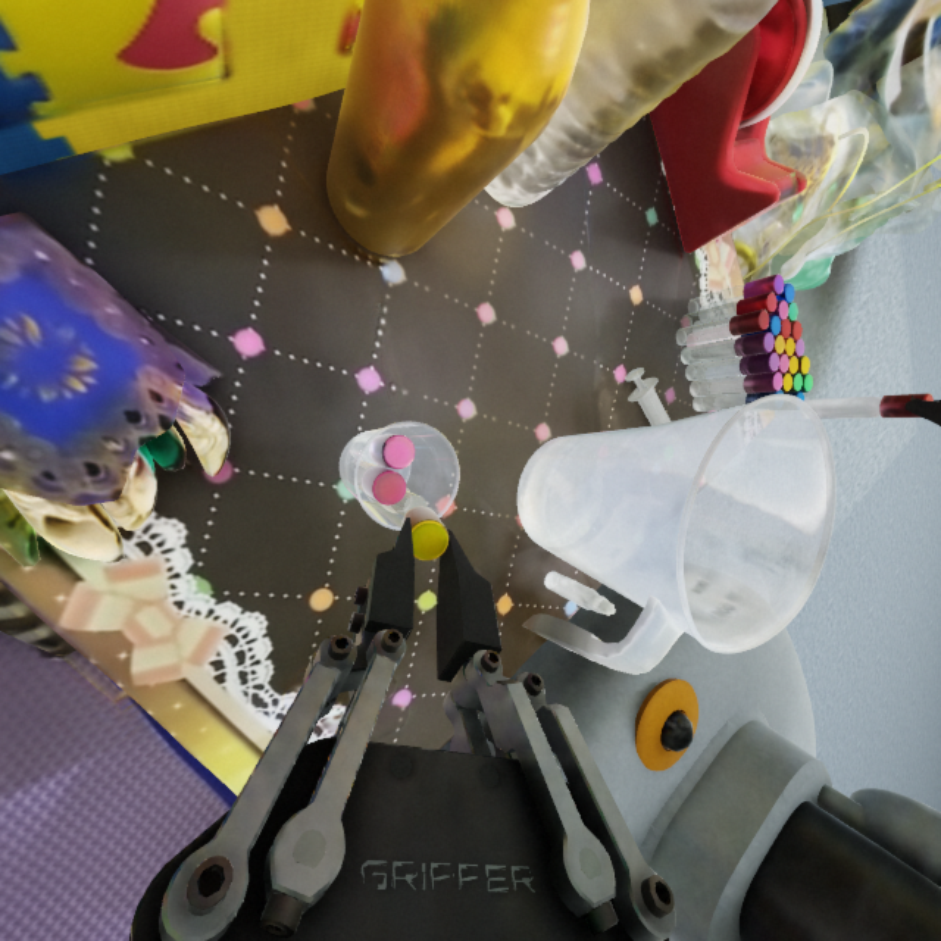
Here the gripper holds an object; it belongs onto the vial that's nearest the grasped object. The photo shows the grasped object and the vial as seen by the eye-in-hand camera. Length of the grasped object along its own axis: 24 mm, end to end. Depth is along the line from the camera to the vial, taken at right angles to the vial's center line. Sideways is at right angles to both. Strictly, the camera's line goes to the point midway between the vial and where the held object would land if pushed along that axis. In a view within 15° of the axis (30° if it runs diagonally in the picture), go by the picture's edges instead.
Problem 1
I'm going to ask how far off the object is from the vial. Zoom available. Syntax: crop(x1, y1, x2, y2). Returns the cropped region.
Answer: crop(340, 440, 490, 590)
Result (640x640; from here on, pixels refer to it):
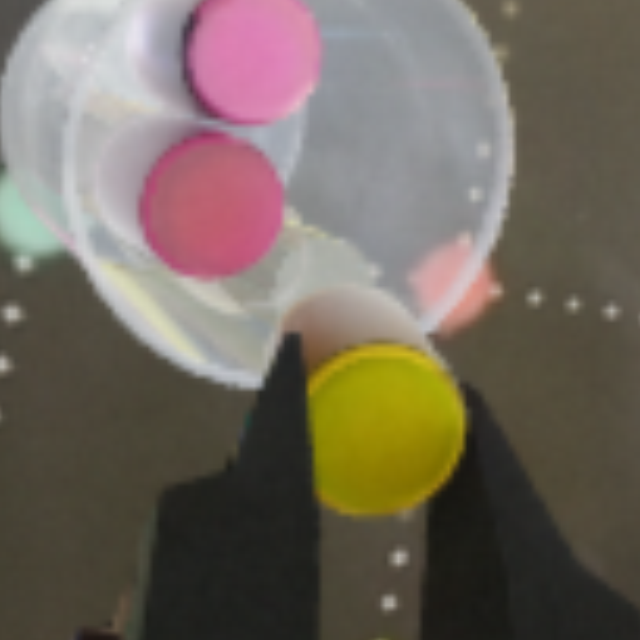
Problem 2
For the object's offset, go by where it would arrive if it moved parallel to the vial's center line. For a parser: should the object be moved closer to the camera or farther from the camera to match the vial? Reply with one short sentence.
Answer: It should be moved farther from the camera.
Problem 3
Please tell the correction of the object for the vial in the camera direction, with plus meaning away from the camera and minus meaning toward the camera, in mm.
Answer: +3.3 mm
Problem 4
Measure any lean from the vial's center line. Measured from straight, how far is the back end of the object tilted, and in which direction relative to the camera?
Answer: 10°, toward the camera
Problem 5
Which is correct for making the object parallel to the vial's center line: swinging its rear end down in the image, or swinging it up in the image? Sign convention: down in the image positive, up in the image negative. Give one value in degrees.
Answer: -9
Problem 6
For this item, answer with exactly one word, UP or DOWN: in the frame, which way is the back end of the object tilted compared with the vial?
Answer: DOWN
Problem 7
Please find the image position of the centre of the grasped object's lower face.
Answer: (345, 363)
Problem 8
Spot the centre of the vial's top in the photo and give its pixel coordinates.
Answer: (324, 291)
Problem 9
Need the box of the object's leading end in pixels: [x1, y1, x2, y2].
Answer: [264, 284, 424, 441]
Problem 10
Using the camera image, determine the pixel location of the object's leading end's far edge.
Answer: (412, 401)
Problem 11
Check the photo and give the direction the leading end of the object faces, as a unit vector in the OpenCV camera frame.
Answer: [-0.25, -0.14, 0.96]
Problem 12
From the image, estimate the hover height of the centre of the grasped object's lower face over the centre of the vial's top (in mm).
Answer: 22.1 mm
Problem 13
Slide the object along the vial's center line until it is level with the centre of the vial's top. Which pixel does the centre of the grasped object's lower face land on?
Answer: (276, 324)
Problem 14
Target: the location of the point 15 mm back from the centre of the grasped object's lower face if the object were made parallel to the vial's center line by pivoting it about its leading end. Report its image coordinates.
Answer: (400, 395)
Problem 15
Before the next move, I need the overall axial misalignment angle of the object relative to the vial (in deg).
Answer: 14°
